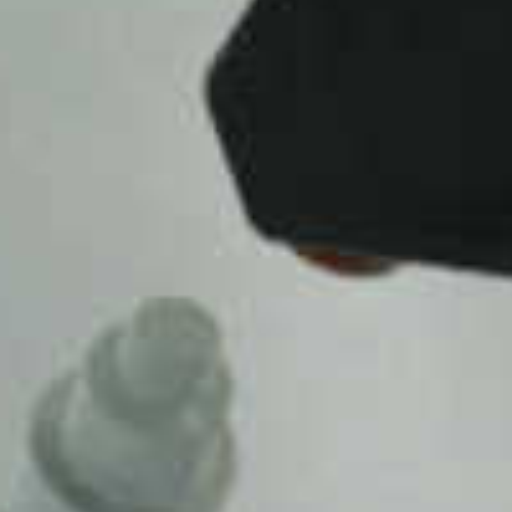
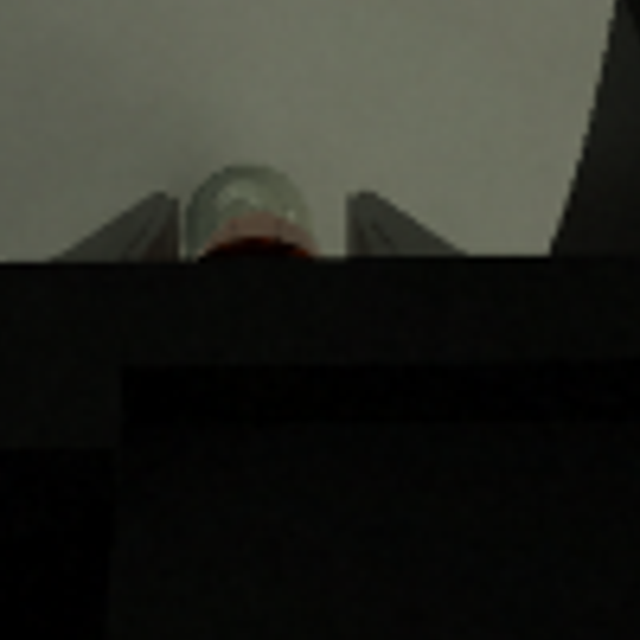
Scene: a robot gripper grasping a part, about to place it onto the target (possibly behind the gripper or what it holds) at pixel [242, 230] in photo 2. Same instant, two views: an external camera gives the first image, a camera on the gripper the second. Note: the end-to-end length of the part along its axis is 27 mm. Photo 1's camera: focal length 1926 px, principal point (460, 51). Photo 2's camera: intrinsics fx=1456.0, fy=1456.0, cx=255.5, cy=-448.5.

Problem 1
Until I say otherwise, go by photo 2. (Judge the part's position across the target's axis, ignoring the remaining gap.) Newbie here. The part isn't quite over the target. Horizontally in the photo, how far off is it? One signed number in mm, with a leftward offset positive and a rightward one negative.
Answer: -2.6 mm
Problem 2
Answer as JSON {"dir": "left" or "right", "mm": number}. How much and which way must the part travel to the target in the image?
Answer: {"dir": "left", "mm": 2.6}
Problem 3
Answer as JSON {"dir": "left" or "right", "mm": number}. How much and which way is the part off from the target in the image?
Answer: {"dir": "right", "mm": 2.6}
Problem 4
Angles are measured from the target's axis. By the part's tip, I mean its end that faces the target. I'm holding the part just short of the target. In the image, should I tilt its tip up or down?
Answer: Down
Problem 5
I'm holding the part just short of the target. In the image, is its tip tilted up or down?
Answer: Up
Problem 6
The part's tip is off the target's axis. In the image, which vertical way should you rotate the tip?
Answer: Down
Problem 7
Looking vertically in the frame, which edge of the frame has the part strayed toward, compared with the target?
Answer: The bottom edge
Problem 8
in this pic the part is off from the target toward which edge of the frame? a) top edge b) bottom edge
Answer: b
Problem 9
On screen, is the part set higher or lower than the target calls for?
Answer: lower
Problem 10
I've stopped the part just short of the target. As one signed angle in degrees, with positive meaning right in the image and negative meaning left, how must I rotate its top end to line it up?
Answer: 4°
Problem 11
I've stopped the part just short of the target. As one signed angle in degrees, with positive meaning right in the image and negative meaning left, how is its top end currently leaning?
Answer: -4°
